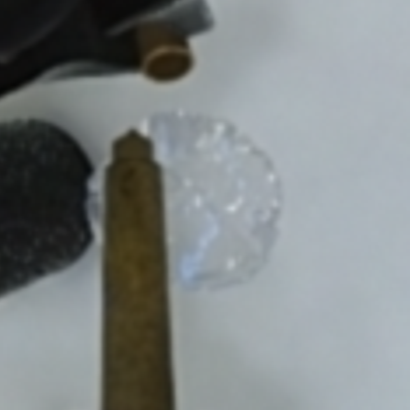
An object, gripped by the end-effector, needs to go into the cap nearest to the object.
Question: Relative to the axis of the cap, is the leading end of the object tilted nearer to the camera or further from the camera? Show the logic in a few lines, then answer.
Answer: If it were straight, the object would be seen about 55° from end-on
It's seen about 52° from end-on
Its back end leans 55 - 52 = 3° nearer to the camera, so its leading end points further from the camera
Final answer: further
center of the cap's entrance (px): (168, 66)
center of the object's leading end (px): (132, 129)
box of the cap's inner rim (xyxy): [146, 50, 190, 80]
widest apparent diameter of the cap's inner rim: 45 px
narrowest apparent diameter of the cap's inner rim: 28 px
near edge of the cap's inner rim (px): (165, 51)
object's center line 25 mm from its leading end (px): (134, 216)
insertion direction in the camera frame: [-0.14, -0.81, 0.57]
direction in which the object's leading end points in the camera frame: [-0.01, -0.79, 0.61]
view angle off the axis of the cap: 51°
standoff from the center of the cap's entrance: 17.1 mm
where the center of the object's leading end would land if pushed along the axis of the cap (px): (123, 76)
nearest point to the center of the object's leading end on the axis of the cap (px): (179, 118)
